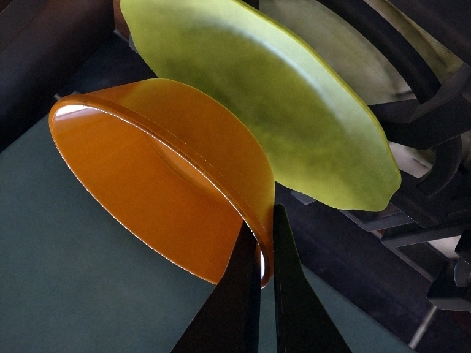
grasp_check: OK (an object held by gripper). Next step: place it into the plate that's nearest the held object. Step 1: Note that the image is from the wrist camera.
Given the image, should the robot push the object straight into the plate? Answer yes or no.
No. Tilt the object's rear end 11° away from the camera, pivoting on its leading end. Move the object 4 mm right and 11 mm towards the camera. Then guide it straight in.
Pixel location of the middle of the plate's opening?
(249, 107)
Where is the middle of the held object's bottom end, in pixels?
(204, 143)
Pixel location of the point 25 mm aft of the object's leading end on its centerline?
(157, 200)
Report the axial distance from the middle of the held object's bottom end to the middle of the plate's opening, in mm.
15 mm
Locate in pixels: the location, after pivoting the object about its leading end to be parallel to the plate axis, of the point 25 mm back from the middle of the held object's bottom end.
(155, 204)
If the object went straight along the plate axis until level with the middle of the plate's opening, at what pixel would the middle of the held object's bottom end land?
(231, 109)
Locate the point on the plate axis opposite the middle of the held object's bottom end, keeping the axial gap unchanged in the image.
(221, 143)
